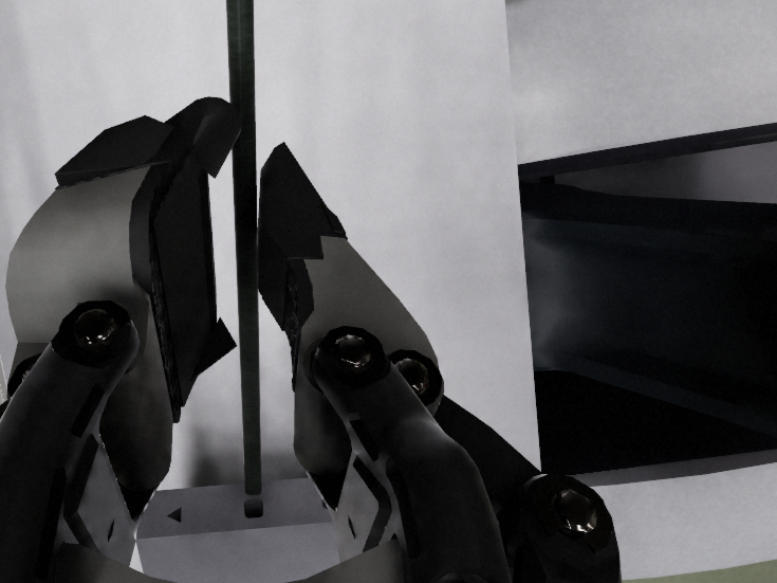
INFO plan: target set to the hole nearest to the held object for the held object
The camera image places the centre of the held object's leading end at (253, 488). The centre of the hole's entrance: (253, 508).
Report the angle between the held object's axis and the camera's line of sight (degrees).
26.9 deg
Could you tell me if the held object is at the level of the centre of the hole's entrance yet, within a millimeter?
yes
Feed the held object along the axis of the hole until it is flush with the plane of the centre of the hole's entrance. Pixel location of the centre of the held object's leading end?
(253, 489)
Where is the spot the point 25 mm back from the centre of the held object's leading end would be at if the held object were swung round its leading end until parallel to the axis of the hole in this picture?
(251, 440)
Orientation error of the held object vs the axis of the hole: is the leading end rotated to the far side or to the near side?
far side
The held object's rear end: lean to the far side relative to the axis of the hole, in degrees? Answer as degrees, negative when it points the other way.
-4.9
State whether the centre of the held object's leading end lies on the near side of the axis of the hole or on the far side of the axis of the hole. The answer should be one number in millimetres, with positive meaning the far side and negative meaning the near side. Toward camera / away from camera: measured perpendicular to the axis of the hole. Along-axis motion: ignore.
+6.4
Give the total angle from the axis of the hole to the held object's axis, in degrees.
4.9 deg
